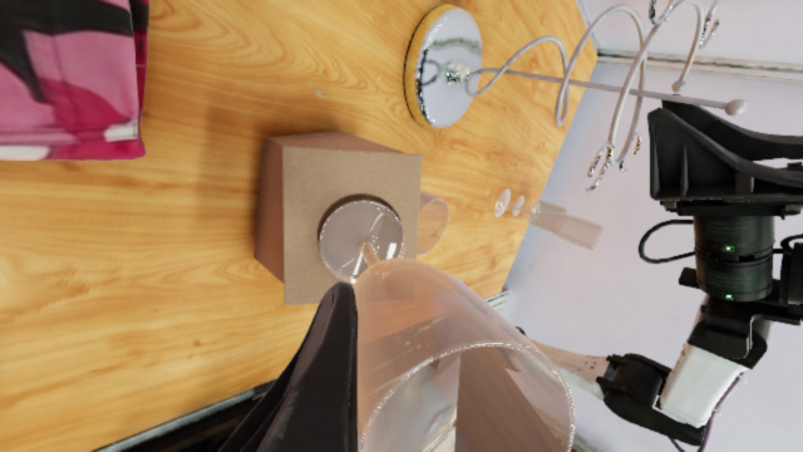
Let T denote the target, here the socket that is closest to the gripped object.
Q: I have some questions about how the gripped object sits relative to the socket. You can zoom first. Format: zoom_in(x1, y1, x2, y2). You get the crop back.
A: zoom_in(220, 92, 580, 452)
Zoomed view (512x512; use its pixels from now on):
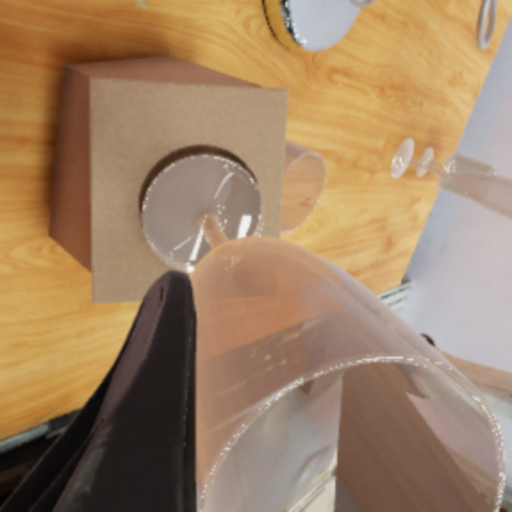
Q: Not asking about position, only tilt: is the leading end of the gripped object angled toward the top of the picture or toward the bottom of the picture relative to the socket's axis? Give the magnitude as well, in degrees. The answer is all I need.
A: down, 1°
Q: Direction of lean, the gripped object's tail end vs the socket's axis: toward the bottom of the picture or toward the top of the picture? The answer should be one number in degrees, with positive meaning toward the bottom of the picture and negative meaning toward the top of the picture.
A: -1
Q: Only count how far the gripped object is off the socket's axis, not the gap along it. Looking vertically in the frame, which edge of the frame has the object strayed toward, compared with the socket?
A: The bottom edge
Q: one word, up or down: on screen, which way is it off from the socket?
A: down
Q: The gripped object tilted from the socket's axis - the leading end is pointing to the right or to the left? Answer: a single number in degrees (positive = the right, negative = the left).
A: 0
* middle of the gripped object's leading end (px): [204, 215]
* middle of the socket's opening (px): [201, 206]
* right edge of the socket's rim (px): [261, 203]
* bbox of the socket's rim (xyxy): [138, 144, 261, 264]
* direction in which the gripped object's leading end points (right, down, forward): [-0.22, -0.17, 0.96]
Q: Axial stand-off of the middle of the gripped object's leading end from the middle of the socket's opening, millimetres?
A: Unclear when looking along the axis: probably 0 to 29 mm. A look from the side would help.
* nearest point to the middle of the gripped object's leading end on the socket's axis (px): [202, 207]
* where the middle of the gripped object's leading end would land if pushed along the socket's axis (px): [203, 213]
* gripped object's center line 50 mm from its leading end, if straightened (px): [216, 239]
